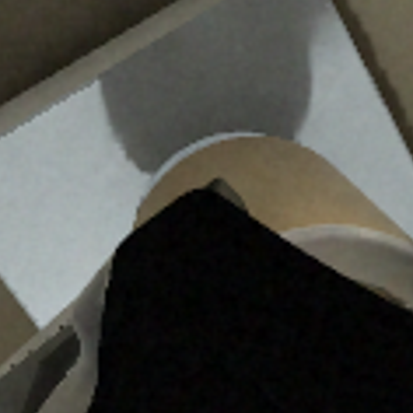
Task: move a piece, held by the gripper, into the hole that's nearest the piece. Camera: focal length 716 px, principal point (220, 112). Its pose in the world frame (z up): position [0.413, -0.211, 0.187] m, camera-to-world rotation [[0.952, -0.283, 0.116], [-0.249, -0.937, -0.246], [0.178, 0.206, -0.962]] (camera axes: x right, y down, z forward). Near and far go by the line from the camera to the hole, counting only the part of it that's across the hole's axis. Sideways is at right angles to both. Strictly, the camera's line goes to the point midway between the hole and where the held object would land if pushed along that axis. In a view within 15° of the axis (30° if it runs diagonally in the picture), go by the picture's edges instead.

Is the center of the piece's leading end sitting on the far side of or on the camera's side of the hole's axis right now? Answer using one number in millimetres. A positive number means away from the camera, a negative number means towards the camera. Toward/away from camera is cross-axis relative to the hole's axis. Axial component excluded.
-7.2
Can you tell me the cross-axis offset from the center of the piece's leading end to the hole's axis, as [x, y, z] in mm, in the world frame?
[1.3, -7.1, 0.0]
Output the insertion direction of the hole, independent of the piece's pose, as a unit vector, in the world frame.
[0.00, 0.00, -1.00]
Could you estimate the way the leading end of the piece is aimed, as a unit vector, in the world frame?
[0.03, 0.00, -1.00]
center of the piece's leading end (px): (250, 253)
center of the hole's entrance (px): (236, 231)
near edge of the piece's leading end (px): (194, 151)
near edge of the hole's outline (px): (189, 145)
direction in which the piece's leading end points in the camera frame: [-0.15, -0.21, 0.97]
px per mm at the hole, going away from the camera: 4.6
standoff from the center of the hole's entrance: 26.2 mm
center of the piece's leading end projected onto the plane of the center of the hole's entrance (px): (221, 201)
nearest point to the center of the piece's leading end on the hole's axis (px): (267, 289)
